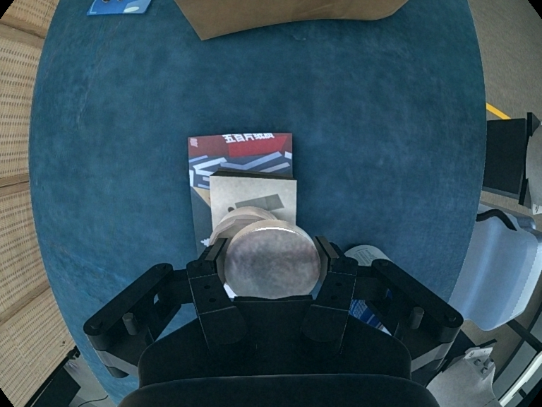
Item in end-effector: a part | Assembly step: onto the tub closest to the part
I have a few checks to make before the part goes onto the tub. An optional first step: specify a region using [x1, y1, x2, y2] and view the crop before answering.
[200, 170, 410, 380]
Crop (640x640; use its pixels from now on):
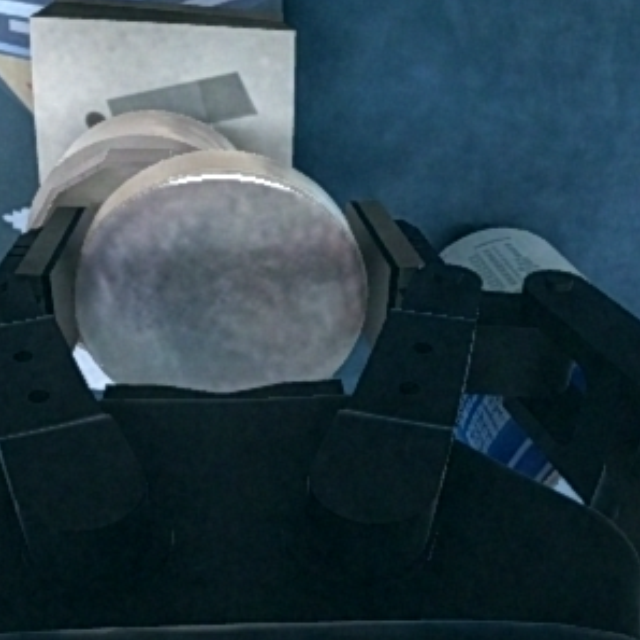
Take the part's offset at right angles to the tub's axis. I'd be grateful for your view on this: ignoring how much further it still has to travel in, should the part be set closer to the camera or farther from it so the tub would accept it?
farther
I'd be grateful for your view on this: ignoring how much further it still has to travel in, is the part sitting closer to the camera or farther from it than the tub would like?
closer
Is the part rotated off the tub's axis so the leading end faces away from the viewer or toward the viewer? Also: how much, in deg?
toward, 3 deg
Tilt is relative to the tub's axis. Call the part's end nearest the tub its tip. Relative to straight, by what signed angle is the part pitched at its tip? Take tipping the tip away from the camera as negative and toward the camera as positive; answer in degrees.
+3°
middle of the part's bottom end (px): (219,279)
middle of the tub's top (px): (139,272)
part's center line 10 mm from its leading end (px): (220,304)
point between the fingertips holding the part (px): (218,248)
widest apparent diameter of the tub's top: 238 px
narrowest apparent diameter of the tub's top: 208 px
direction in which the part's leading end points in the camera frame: [-0.01, -0.26, 0.97]
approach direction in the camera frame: [0.00, -0.21, 0.98]
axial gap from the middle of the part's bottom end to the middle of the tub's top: 4.6 mm
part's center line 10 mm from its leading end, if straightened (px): (219,302)
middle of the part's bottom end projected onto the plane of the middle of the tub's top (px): (219,269)
